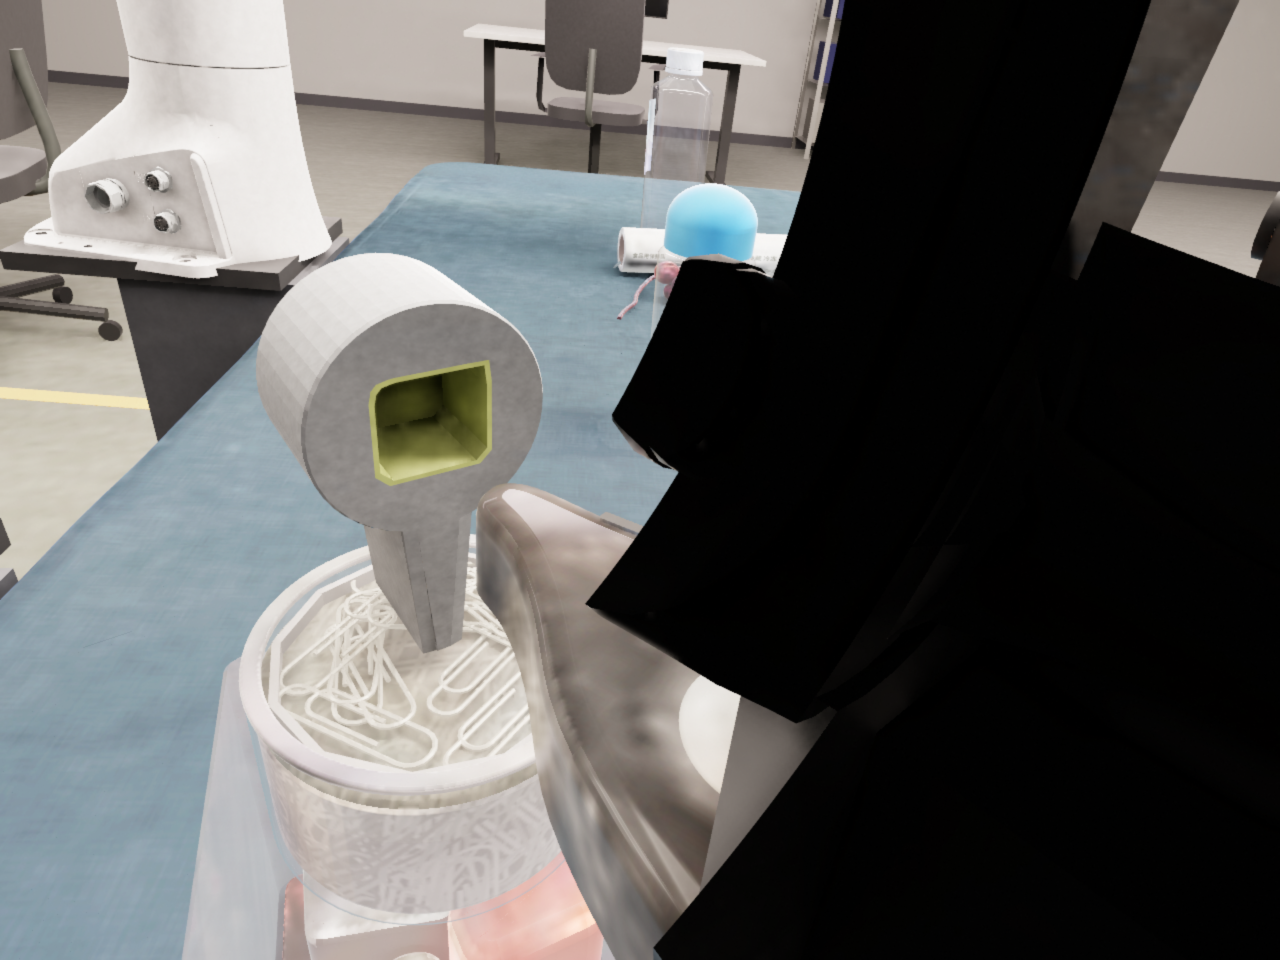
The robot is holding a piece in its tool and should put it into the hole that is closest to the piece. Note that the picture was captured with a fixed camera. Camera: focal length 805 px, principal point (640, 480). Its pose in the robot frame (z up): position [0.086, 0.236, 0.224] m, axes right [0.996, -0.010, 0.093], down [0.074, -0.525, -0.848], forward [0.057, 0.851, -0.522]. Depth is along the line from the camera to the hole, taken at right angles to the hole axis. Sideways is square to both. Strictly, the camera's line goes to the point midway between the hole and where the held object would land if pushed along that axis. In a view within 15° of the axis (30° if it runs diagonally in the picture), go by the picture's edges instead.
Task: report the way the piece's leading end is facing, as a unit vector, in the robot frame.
[-0.64, 0.77, -0.03]
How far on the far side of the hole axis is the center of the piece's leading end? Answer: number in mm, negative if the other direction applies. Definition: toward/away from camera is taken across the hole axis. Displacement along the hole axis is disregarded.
-4
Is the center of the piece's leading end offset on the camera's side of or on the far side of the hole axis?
Camera's side
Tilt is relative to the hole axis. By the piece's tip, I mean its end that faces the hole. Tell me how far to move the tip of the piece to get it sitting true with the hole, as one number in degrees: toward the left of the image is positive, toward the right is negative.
-5°
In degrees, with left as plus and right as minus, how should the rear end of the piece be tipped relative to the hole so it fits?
+5°
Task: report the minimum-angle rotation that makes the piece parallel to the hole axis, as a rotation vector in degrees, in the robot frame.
[2, 1, -5]
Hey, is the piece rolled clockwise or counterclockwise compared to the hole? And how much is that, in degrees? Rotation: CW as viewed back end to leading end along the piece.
Clockwise, 1°
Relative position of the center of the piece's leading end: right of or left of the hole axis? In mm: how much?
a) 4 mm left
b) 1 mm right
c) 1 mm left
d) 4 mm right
a
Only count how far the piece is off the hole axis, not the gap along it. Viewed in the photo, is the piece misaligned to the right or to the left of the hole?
Left
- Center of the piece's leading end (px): (493, 529)
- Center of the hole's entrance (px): (434, 424)
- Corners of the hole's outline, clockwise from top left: (372, 385), (486, 364), (487, 457), (381, 483)
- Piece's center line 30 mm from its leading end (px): (673, 684)
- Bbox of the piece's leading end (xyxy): [469, 477, 515, 576]
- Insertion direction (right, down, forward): [-0.58, -0.47, 0.66]
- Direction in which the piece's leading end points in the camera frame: [-0.65, -0.42, 0.63]
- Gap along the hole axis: 29 mm
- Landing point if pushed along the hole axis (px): (395, 421)
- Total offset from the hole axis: 6 mm
